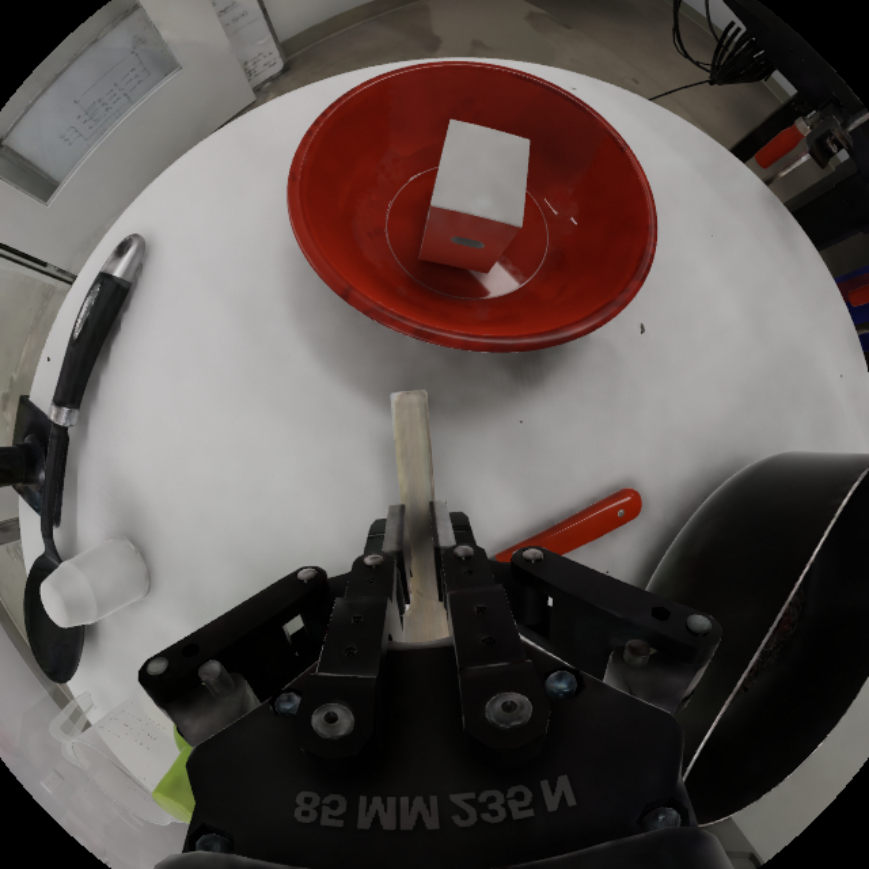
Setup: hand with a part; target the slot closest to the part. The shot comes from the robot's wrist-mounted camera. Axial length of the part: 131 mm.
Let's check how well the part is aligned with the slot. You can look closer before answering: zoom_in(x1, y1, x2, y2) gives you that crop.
zoom_in(170, 140, 600, 570)
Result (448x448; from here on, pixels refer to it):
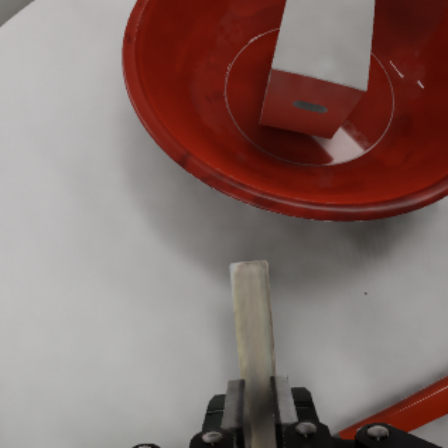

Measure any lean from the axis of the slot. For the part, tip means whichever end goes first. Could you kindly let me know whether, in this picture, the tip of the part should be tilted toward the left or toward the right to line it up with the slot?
The tip should be tilted toward the right.

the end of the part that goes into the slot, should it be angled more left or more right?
right
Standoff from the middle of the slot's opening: 69.9 mm
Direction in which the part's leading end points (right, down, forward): [-0.09, -1.00, -0.04]
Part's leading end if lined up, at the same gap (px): (283, 269)
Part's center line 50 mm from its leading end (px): (260, 397)

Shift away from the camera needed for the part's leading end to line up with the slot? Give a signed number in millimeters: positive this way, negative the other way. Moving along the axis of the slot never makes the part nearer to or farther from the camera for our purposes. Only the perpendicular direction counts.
8.5

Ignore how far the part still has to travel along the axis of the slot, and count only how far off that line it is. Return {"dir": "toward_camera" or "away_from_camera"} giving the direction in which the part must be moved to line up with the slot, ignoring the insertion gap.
{"dir": "away_from_camera"}
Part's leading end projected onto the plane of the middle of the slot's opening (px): (279, 91)
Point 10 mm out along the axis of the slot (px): (306, 127)
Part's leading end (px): (248, 261)
